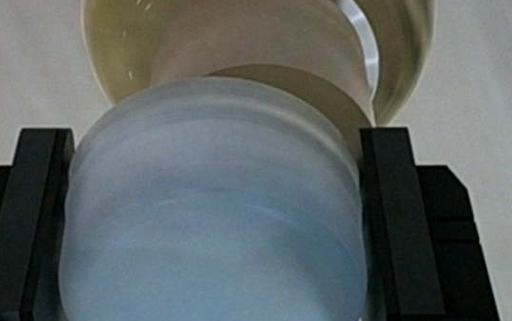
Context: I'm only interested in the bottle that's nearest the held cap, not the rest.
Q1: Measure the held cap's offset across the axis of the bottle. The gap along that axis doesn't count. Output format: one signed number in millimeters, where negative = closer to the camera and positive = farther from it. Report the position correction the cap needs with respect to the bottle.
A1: 2.2

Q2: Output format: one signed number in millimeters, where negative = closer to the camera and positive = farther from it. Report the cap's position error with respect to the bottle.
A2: -2.2

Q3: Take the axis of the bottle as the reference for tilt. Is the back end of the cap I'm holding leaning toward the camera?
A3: No.

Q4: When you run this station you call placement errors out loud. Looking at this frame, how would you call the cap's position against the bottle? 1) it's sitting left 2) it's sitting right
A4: 1
